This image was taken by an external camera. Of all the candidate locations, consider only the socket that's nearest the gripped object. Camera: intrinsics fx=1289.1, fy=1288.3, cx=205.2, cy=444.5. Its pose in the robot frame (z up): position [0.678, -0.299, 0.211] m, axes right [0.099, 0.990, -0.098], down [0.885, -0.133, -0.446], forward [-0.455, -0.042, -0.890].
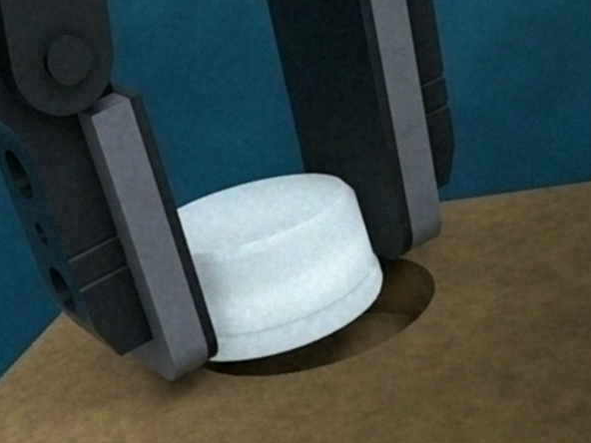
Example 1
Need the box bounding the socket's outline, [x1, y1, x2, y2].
[188, 255, 435, 376]
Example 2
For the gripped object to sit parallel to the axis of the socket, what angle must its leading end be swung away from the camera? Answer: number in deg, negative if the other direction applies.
0.0
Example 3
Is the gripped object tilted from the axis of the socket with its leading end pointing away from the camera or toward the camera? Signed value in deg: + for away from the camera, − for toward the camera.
0.0
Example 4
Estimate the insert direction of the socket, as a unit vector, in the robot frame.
[0.56, 0.15, -0.82]
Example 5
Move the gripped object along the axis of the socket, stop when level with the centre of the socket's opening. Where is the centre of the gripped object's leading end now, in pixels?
[279, 319]
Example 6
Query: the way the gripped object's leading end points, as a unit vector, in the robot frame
[0.55, 0.17, -0.82]
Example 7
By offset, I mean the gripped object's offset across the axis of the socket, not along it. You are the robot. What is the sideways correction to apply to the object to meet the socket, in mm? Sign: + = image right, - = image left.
+4.3 mm
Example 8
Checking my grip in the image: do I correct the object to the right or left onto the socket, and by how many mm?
Right, 4.3 mm
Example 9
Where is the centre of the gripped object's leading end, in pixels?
[276, 310]
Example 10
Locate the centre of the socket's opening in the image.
[309, 312]
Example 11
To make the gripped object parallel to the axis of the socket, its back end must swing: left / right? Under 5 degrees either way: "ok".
ok
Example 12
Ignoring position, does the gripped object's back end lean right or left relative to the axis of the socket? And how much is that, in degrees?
left, 1.2 degrees
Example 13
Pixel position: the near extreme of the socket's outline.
[325, 365]
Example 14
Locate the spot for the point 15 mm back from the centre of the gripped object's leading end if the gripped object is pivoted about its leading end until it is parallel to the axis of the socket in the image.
[248, 212]
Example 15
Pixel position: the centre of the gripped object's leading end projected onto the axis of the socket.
[306, 302]
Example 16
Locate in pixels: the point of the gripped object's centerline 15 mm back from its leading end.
[246, 213]
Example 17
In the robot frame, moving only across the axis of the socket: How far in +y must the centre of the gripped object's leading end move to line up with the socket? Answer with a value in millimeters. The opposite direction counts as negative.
4.3
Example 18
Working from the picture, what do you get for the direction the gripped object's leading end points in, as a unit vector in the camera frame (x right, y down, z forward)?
[0.30, 0.83, 0.47]
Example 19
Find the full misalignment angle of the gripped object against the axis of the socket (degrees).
1.2 degrees
